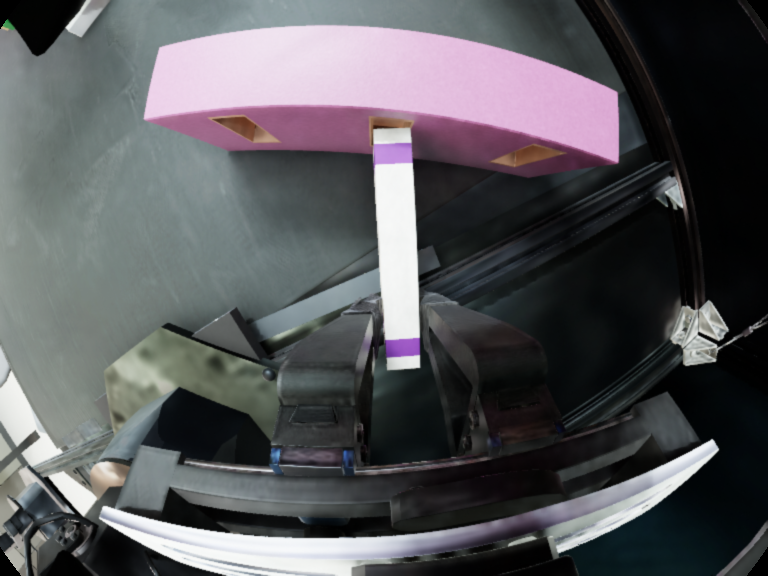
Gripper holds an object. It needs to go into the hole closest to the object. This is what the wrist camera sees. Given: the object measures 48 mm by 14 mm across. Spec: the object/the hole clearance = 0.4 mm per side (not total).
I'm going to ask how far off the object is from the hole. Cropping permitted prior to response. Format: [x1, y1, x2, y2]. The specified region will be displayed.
[190, 30, 590, 430]
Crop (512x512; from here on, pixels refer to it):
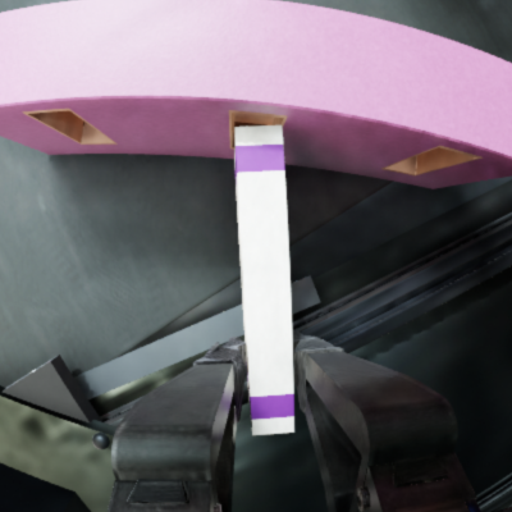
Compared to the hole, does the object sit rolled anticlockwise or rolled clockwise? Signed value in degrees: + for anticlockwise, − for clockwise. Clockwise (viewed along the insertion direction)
0
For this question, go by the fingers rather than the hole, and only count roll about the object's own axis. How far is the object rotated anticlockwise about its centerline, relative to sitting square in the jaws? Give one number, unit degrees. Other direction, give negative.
0
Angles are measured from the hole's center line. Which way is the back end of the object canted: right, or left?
It's canted right.
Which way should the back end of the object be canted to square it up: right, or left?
It should be canted left.
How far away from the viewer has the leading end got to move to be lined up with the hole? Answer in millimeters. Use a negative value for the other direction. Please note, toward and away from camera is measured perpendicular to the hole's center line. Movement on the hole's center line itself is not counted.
-2.8
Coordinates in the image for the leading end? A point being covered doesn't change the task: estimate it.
(254, 143)
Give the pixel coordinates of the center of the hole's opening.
(253, 135)
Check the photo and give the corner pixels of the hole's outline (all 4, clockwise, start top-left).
(231, 112), (283, 118), (269, 151), (232, 147)
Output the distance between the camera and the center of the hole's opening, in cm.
14.4 cm
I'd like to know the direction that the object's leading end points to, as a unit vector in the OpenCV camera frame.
[-0.06, -0.97, -0.23]
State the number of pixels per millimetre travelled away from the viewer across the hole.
0.7
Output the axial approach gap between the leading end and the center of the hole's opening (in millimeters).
2.3 mm
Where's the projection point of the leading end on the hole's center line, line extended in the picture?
(253, 141)
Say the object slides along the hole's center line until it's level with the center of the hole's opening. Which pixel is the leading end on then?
(254, 137)
